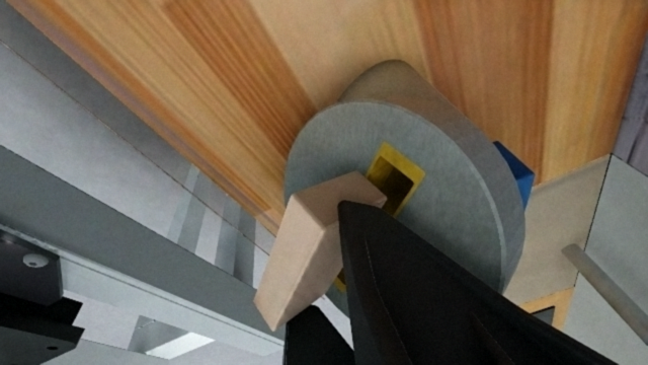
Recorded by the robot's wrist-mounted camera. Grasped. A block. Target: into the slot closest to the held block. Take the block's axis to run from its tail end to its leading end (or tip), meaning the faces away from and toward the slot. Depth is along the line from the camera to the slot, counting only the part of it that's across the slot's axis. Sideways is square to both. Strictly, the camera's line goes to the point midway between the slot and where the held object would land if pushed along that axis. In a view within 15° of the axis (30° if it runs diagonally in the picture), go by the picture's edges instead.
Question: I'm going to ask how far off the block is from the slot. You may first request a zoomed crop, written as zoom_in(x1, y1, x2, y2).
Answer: zoom_in(230, 110, 440, 320)
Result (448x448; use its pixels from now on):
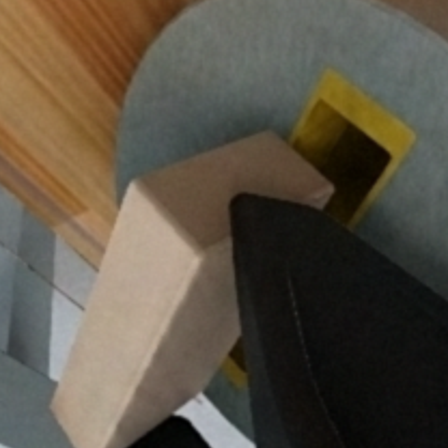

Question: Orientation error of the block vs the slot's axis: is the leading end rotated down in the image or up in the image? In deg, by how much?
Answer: 0 degrees

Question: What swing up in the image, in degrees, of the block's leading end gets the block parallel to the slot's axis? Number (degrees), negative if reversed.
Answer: 0

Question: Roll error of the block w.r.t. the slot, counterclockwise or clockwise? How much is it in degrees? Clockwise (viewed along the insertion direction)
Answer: clockwise, 1 degree

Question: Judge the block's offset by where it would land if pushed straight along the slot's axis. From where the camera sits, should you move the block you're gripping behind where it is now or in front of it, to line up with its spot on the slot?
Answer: In front

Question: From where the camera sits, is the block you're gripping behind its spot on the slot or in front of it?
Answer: Behind

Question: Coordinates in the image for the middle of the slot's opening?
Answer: [276, 255]

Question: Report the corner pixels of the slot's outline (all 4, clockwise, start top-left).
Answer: [318, 96], [395, 156], [244, 374], [198, 320]

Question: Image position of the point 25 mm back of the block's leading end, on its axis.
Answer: [123, 342]

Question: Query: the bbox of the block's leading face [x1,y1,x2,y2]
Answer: [163, 126, 340, 390]

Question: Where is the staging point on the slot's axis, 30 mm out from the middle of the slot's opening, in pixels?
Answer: [149, 329]

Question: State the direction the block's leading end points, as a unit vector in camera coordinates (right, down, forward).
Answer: [0.70, -0.25, 0.67]

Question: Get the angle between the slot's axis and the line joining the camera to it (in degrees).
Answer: 45 degrees

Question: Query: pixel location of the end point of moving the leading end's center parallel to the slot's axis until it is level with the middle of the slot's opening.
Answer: [258, 263]

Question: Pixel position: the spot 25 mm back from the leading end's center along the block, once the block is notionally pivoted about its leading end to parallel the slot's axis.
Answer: [123, 342]
